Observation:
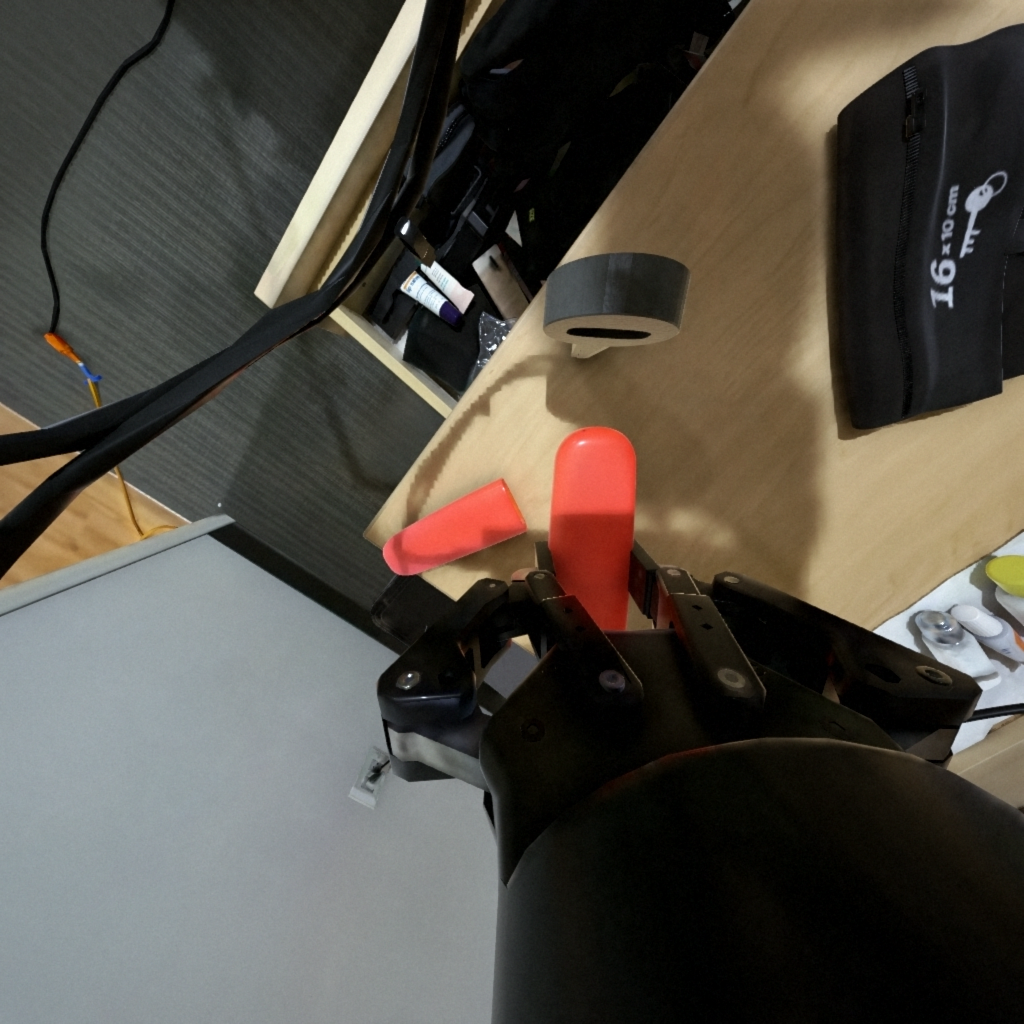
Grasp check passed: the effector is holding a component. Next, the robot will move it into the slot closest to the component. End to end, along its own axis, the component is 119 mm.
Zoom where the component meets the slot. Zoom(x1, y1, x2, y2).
zoom(370, 260, 800, 690)
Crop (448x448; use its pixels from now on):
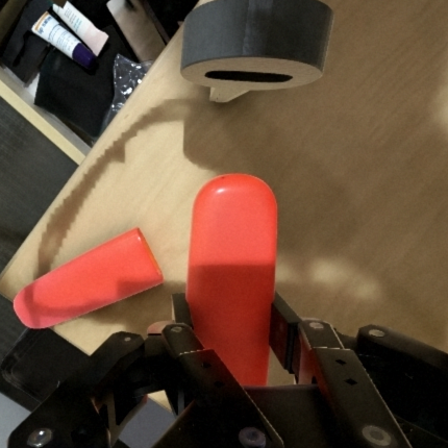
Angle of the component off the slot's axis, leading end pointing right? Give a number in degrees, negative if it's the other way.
-5
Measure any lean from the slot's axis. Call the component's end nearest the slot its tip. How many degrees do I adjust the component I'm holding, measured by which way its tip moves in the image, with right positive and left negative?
5°
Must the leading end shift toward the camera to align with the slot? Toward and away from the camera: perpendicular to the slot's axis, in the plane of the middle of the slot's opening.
no
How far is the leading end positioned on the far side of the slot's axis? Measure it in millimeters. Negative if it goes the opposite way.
-12.4
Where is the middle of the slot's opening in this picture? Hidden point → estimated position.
[247, 76]
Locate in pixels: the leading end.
[235, 173]
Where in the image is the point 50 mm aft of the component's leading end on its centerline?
[228, 284]
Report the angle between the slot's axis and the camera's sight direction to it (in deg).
78°
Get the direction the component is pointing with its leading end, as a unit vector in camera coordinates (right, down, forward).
[-0.01, -0.96, -0.29]
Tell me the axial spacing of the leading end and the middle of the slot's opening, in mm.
39.2 mm
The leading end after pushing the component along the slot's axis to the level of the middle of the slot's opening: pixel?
[250, 69]
